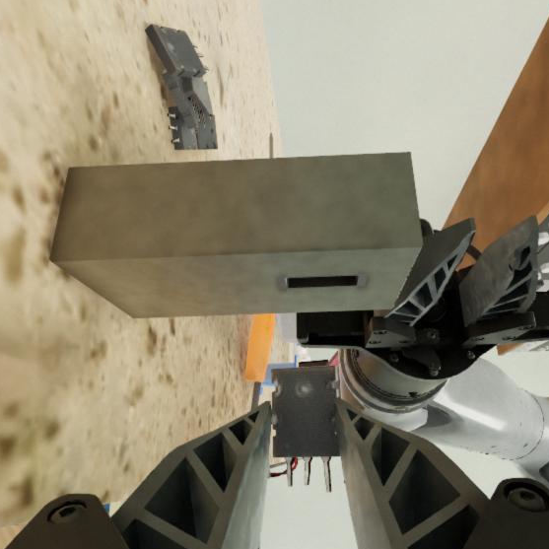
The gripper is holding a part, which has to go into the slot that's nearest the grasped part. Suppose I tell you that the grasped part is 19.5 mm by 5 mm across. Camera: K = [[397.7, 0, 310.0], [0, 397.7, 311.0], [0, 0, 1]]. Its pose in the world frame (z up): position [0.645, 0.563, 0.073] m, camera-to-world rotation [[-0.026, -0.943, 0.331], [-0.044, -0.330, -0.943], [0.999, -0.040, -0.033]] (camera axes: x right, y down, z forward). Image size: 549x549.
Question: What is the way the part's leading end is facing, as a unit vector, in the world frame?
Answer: [0.99, 0.13, -0.01]

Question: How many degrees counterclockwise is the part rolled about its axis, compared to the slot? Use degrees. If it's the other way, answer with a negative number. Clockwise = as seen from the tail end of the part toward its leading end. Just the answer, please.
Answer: 9

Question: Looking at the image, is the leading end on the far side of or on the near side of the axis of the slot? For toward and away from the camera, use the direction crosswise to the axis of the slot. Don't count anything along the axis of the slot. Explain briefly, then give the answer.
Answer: Leading end at (304, 367), slot at (321, 281)
Gap along the axis ≈ 25.2 mm
Pushed straight in, it lands at (302, 290)
Its miss has a component of 7.9 px to the far side
Scale that way ≈ 1.24 px/mm
Offset = 7.9 / 1.24 = 6.4 mm
=> Far side

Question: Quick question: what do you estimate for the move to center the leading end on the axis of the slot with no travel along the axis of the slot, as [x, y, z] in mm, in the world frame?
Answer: [0.0, 6.2, 6.3]

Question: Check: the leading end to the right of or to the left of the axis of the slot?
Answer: Left

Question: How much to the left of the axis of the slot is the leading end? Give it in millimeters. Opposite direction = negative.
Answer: 6.2

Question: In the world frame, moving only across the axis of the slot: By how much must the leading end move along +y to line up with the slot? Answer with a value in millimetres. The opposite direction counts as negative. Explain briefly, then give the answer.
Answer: Move right ≈ 6.2 mm, along [0.00, -0.03, 1.00]
Move to the far side ≈ -6.4 mm, along [0.00, -1.00, -0.03]
y: 6.2 × -0.03 + -6.4 × -1.0 = 6.2 mm
=> 6.2

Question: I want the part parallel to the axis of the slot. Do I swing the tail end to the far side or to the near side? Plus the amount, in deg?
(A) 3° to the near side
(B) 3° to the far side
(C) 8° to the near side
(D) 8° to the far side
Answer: C

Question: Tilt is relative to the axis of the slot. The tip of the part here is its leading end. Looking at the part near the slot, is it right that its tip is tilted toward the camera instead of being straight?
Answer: Yes

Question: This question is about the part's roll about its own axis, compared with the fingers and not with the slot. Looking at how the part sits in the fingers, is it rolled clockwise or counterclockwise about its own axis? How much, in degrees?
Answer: Counterclockwise, 12°

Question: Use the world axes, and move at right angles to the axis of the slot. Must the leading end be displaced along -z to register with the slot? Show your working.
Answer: Move right ≈ 6.2 mm, along [0.00, -0.03, 1.00]
Move to the far side ≈ -6.4 mm, along [0.00, -1.00, -0.03]
z: 6.2 × 1.0 + -6.4 × -0.03 = 6.4 mm
=> No

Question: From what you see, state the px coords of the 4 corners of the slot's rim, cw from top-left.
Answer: (284, 278), (358, 275), (356, 285), (287, 288)

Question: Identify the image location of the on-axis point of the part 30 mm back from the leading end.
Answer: (308, 472)

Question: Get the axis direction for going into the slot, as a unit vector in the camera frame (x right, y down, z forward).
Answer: [-0.03, -0.94, 0.33]

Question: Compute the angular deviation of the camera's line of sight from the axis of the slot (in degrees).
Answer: 66°

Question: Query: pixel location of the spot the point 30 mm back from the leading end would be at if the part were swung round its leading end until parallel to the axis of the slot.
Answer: (306, 474)
